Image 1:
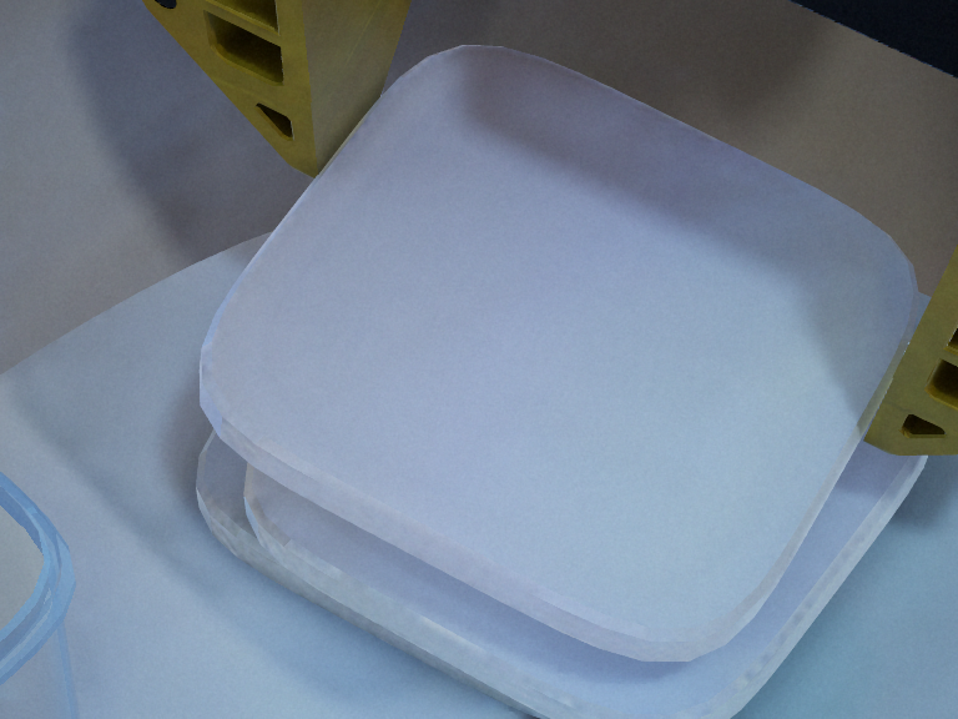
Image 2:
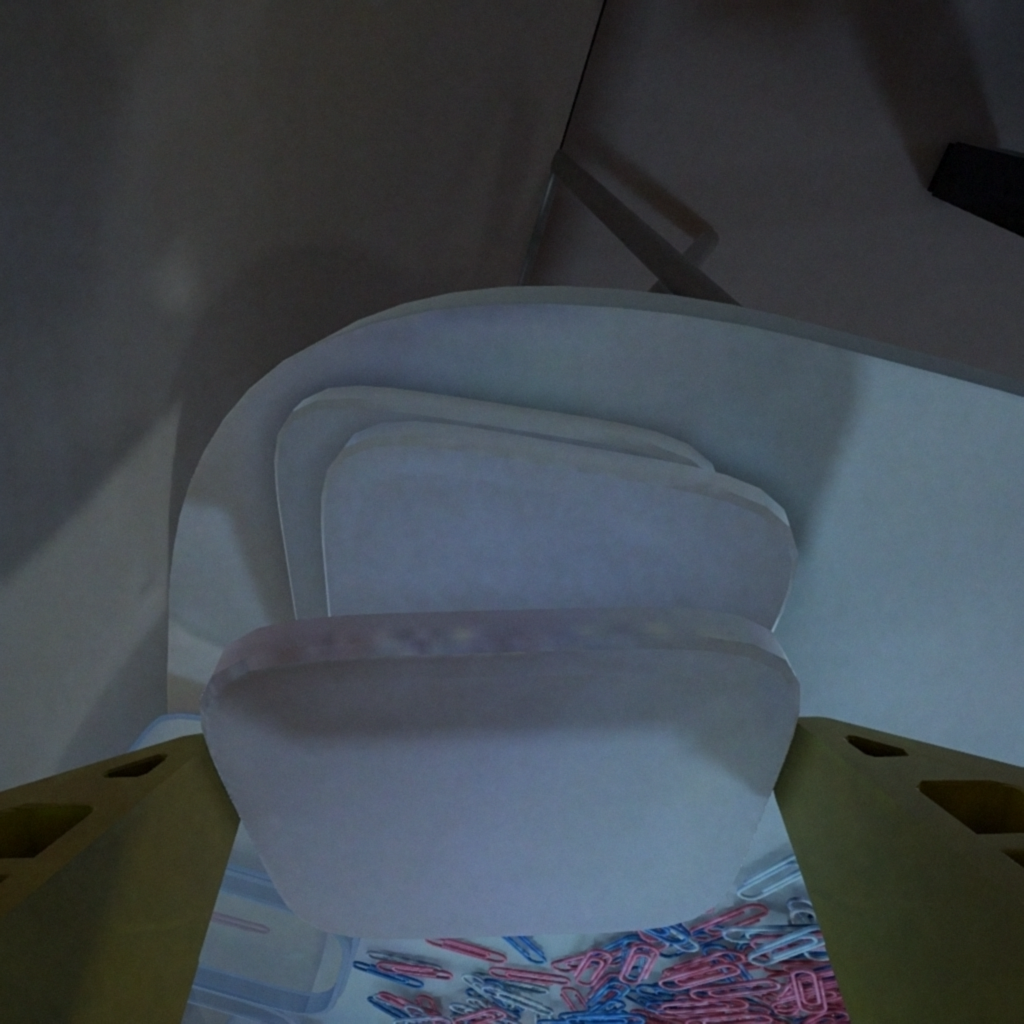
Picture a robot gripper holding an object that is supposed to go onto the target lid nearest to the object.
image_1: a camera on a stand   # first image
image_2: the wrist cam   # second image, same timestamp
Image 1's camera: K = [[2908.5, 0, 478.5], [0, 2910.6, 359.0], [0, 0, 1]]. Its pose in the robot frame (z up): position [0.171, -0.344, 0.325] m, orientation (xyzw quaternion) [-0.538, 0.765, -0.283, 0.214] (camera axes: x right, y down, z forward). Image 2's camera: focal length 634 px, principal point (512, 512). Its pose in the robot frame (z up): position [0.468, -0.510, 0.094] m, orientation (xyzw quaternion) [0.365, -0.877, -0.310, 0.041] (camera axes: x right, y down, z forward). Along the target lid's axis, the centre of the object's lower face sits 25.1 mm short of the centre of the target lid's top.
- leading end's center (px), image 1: (564, 344)
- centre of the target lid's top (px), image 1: (593, 433)
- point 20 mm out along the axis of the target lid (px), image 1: (594, 338)
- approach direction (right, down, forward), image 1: [0.02, 0.66, 0.75]
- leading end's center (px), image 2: (505, 790)
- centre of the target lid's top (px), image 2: (532, 645)
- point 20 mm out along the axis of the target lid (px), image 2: (516, 738)
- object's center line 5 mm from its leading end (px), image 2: (505, 821)
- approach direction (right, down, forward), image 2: [0.15, -0.57, 0.80]
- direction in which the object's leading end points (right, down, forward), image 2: [-0.02, -0.58, 0.81]
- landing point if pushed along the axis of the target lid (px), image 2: (526, 669)
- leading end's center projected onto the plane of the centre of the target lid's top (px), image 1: (565, 464)
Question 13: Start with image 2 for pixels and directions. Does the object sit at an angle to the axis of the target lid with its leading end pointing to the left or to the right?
left
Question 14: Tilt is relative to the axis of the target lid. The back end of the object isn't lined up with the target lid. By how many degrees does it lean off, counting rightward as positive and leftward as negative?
+10°
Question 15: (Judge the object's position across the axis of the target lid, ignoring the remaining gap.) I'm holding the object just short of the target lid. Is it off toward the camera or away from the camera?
It's off away from the camera.
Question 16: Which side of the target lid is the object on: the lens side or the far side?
the far side
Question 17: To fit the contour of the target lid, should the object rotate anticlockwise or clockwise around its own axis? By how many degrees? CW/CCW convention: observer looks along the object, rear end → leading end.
7 deg clockwise
